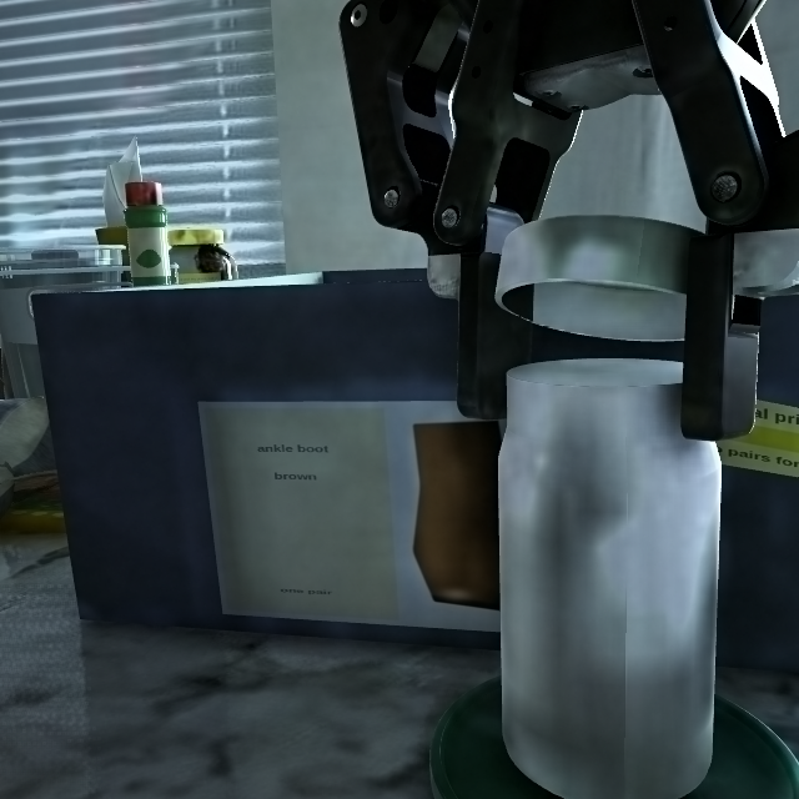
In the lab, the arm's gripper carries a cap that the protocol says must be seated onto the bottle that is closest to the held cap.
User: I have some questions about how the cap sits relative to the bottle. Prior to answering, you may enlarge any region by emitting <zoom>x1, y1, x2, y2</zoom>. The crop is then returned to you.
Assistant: <zoom>419, 210, 799, 590</zoom>
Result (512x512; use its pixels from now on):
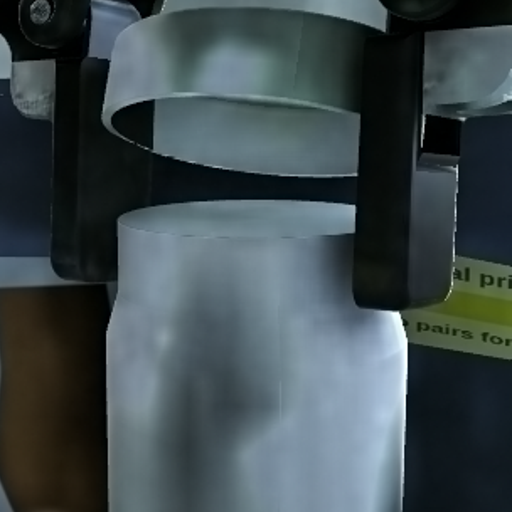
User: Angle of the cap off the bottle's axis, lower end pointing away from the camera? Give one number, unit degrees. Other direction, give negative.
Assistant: -19
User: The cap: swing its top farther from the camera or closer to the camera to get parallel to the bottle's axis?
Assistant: Closer
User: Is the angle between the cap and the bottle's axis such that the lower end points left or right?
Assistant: Left
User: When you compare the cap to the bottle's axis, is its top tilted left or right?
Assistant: Right
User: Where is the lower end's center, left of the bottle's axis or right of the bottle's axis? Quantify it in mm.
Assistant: Right, 0.3 mm
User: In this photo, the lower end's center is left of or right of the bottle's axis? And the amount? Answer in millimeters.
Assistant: Right, 0.3 mm
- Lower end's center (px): (255, 139)
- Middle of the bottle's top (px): (252, 216)
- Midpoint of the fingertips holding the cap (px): (235, 303)
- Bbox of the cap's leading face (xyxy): [102, 92, 420, 177]
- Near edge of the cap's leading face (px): (263, 96)
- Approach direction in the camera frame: [0.04, 0.98, 0.17]
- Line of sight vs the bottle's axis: 82 deg
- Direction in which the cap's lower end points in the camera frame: [-0.17, 0.98, -0.11]
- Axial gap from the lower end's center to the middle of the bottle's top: 12.4 mm
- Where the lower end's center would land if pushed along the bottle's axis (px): (254, 216)
